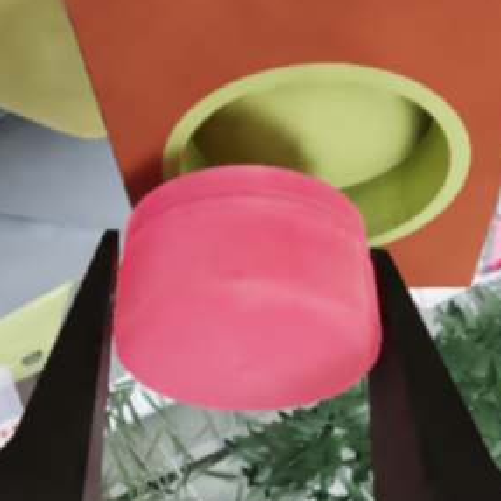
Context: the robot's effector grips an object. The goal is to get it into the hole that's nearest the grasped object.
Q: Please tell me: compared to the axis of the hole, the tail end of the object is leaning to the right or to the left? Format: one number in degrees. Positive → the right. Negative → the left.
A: 1

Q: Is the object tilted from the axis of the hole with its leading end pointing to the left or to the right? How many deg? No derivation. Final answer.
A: Left, 1°

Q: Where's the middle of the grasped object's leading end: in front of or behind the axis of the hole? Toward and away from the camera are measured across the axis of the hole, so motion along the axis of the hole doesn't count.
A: Behind

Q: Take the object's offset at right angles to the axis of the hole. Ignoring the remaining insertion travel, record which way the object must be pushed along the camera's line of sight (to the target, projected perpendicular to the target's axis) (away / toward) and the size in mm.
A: Toward, 5.1 mm
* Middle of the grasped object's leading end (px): [243, 239]
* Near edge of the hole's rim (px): [314, 78]
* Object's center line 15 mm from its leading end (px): [245, 343]
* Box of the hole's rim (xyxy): [179, 79, 450, 248]
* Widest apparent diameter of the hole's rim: 271 px
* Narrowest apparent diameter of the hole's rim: 169 px
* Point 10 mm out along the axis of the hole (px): [316, 238]
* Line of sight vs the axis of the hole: 51°
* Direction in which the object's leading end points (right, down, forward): [0.03, -0.76, 0.65]
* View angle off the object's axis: 56°
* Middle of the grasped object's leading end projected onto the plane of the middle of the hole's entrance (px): [244, 200]
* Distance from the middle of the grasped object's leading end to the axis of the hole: 10.6 mm
